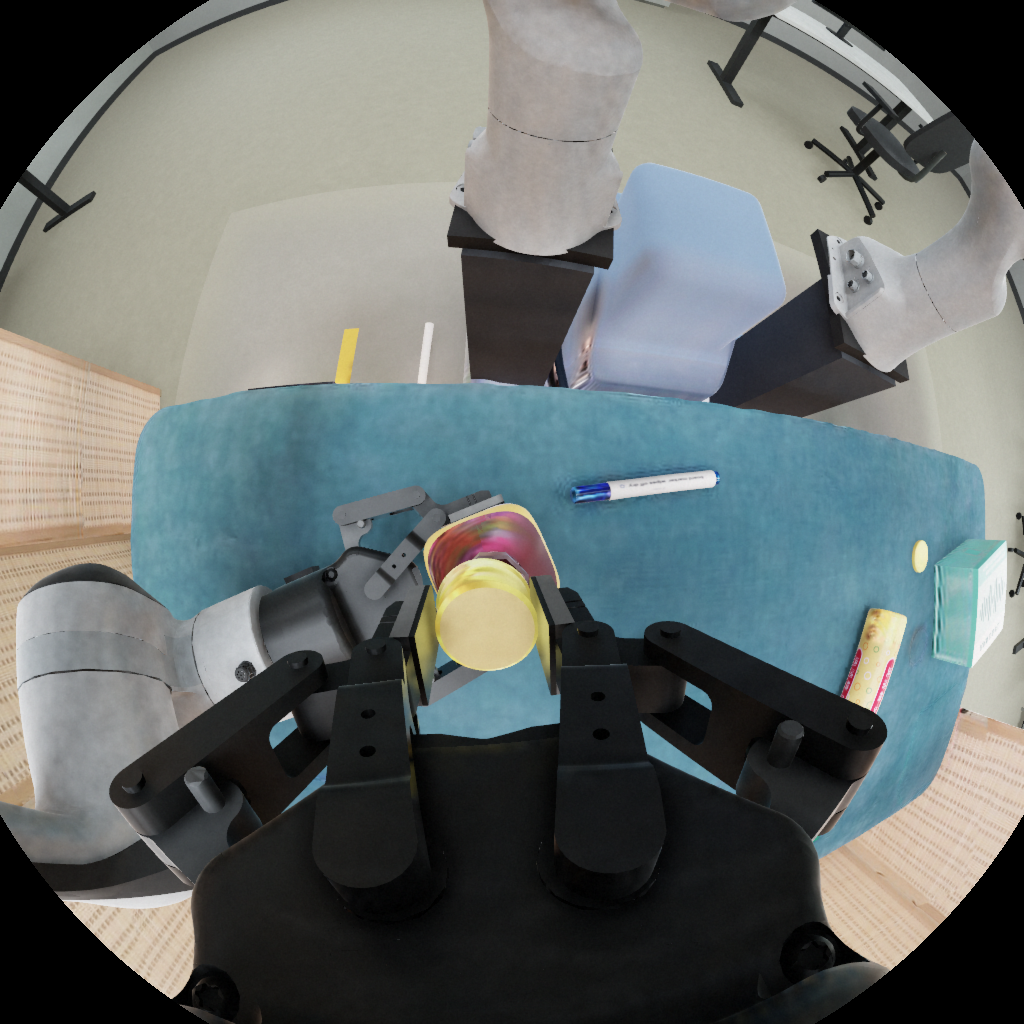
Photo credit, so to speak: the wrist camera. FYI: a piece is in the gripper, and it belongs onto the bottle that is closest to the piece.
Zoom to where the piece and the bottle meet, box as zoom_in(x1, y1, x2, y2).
zoom_in(410, 510, 580, 680)
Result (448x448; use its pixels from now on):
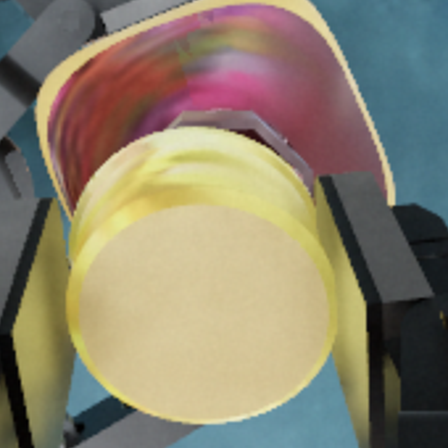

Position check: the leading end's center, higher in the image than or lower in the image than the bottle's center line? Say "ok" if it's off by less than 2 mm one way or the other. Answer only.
Lower

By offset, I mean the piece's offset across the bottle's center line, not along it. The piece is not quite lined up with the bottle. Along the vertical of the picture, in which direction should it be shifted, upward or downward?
Upward

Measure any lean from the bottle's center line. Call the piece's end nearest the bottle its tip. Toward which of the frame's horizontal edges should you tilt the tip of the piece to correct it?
Toward the bottom edge

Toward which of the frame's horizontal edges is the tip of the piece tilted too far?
Toward the top edge

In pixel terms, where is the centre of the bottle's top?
(220, 211)

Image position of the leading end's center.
(195, 243)

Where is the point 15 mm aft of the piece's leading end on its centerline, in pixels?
(197, 290)

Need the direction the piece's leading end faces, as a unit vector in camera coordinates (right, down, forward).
[-0.08, -0.16, 0.98]

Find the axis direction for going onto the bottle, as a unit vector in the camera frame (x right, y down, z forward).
[-0.07, 0.03, 1.00]

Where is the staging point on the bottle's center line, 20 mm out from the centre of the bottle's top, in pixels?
(224, 237)

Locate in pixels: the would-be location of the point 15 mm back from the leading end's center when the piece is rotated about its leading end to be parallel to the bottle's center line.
(195, 267)

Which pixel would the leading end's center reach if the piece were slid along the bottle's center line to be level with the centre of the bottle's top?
(195, 233)
